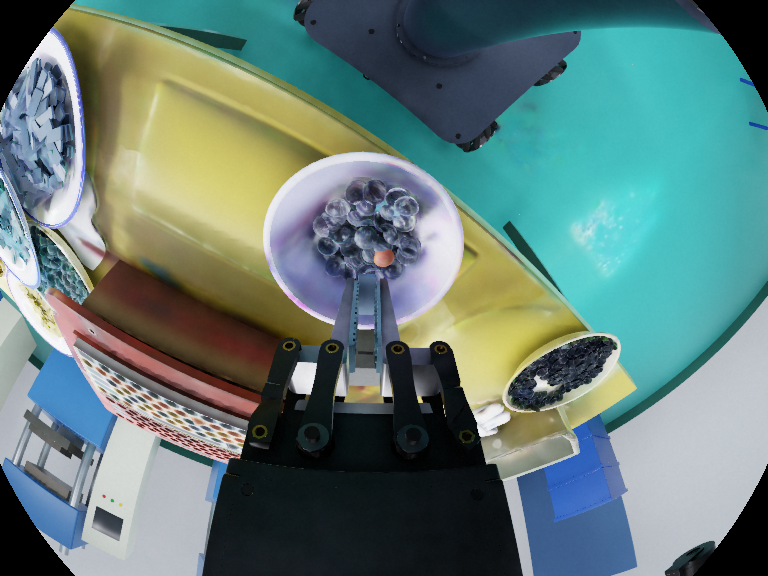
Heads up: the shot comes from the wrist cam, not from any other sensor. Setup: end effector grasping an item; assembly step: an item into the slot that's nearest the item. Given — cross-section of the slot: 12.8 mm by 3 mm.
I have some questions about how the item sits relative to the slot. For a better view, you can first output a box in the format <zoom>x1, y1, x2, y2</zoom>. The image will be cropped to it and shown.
<zoom>290, 260, 410, 380</zoom>
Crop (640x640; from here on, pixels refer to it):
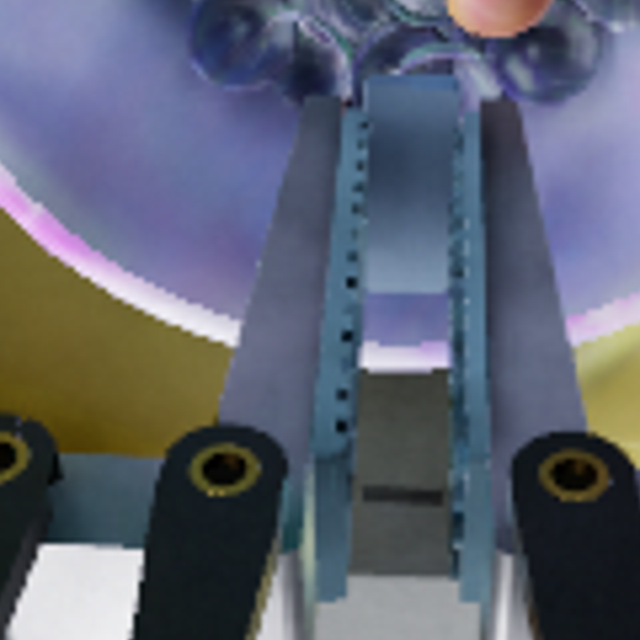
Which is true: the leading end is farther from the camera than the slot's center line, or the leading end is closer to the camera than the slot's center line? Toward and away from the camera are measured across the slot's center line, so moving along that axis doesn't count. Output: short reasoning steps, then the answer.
Leading end at (406, 289), slot at (403, 495)
Gap along the axis ≈ 40.1 mm
Pushed straight in, it lands at (388, 473)
Its miss has a component of 20.4 px farther from the camera
Scale that way ≈ 5.18 px/mm
Offset = 20.4 / 5.18 = 3.9 mm
=> Farther
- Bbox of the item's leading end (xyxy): [363, 282, 451, 295]
